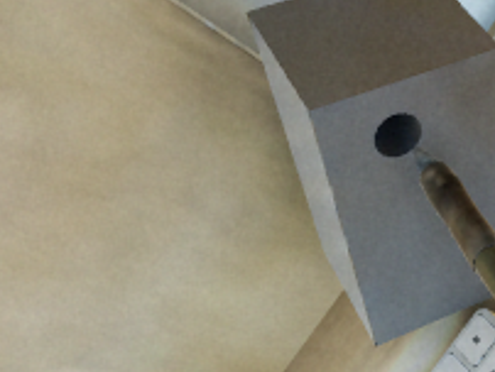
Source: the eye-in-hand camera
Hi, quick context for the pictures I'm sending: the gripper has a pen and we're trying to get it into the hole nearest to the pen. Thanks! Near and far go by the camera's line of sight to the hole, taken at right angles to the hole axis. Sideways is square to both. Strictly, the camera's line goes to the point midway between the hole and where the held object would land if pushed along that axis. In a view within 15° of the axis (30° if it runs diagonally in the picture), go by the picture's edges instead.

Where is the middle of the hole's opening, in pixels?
(398, 135)
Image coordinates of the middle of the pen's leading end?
(416, 148)
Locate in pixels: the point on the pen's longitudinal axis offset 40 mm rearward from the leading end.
(475, 234)
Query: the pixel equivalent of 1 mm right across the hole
3.4
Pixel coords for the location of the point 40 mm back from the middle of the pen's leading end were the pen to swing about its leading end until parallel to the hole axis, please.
(477, 234)
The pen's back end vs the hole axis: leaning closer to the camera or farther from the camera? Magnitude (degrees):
0°
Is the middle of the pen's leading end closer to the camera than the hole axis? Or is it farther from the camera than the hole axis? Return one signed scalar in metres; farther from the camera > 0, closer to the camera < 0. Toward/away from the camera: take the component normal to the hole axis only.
-0.0010
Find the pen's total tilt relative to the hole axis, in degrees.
1°
